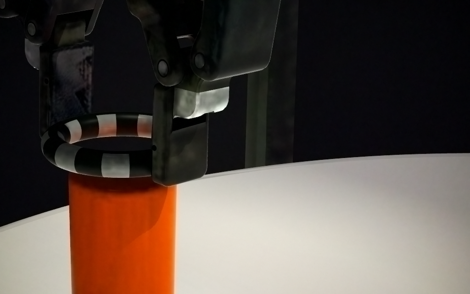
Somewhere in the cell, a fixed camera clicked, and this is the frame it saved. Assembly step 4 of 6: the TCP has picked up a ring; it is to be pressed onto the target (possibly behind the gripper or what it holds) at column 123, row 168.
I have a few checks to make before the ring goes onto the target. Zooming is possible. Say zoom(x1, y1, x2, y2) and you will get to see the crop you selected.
zoom(0, 20, 270, 290)
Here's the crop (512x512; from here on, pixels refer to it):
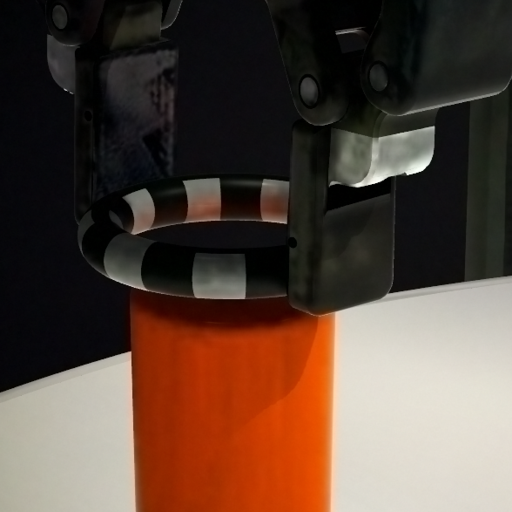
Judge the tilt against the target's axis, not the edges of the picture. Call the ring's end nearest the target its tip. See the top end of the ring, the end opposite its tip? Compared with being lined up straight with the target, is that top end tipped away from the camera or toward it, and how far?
Away from the camera, 4 degrees.
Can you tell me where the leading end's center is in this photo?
[232, 257]
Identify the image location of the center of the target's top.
[233, 281]
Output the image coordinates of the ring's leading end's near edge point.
[232, 303]
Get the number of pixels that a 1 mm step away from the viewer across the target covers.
1.9
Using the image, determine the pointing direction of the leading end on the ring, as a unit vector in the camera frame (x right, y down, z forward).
[-0.02, 0.96, 0.29]
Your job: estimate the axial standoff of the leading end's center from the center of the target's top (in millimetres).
5.2
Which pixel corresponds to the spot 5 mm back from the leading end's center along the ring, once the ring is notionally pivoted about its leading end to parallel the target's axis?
[232, 233]
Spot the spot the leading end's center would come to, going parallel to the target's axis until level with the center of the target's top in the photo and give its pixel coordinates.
[232, 282]
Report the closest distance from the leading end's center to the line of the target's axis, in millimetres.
0.7
